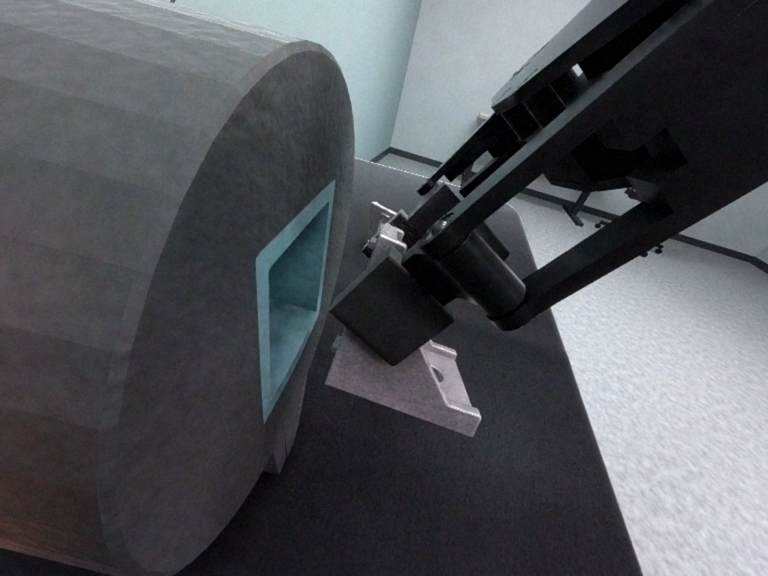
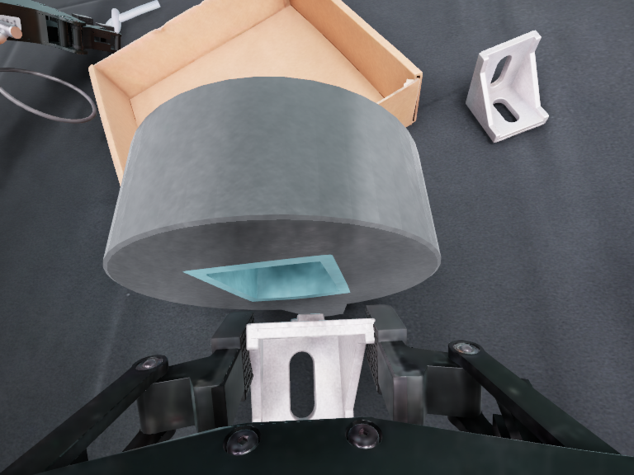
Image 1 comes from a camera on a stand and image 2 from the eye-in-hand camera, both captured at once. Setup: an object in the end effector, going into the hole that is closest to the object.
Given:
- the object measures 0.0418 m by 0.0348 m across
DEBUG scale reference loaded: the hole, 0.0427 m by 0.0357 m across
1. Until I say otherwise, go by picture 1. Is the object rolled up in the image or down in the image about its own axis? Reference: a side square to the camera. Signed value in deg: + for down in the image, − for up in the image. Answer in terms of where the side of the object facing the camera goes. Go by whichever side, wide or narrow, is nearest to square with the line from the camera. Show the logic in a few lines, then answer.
Across its leading end, its midline runs from x=332, y=346 to x=370, y=237
Square to the camera, that would run from x=329, y=352 to x=371, y=238
So it's rolled about 19° down in the image
Answer: 19
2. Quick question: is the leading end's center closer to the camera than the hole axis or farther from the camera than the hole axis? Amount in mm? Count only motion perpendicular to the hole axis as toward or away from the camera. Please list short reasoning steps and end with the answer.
Picture 1: leading end at x=350, y=294, hole at x=300, y=300
Picture 2: leading end at x=304, y=316, hole at x=282, y=284
Let g be the gap along the axis, d the offset away from picture 1's camera, and s the offset downward in picture 1
s ≈ -4.8 mm
In picture 1 it looks 12.6 mm out along the axis: 0.97 g + 0.24 d + 0.01 s = 12.6
In picture 2 it looks 7.3 mm across the axis (right is positive): 0.92 d - 0.38 s = 7.3
Solving: g = 11.6 mm, d = 6.0 mm
Answer: farther, 6.0 mm
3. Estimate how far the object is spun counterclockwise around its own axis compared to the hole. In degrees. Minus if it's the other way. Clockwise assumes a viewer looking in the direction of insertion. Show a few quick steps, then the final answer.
Across its leading end, its midline runs from x=332, y=346 to x=370, y=237
Matched to the hole, that would run from x=337, y=334 to x=367, y=244
So it's rolled about 20° clockwise
Answer: -20
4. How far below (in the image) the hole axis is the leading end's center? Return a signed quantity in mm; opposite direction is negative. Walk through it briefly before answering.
Leading end at x=350, y=294, hole at x=300, y=300
Gap along the axis ≈ 11.6 mm
Pushed straight in, it lands at x=310, y=284
Its miss has a component of 18.0 px up in the image
Scale that way ≈ 3.71 px/mm
Offset = 18.0 / 3.71 = 4.9 mm
Answer: -4.9
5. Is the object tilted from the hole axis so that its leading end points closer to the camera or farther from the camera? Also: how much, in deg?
closer, 3 deg
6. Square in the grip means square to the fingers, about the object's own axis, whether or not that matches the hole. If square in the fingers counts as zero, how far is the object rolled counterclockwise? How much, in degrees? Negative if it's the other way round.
-9
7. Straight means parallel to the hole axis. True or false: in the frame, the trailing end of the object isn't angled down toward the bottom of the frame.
False
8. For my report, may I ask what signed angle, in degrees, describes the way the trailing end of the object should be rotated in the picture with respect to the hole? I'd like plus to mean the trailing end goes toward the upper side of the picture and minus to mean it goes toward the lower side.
+5°
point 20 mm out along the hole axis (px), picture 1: x=375, y=320
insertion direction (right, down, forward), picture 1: [-0.97, -0.26, -0.01]
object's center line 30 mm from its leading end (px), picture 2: x=307, y=417
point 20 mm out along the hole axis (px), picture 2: x=282, y=344
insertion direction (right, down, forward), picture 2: [-0.05, -0.92, 0.39]
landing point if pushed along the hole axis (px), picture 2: x=303, y=282
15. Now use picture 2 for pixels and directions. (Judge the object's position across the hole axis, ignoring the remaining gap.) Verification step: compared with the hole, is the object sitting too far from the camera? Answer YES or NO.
NO
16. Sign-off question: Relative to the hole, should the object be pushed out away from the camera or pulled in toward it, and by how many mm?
Out away from the camera, 2.0 mm
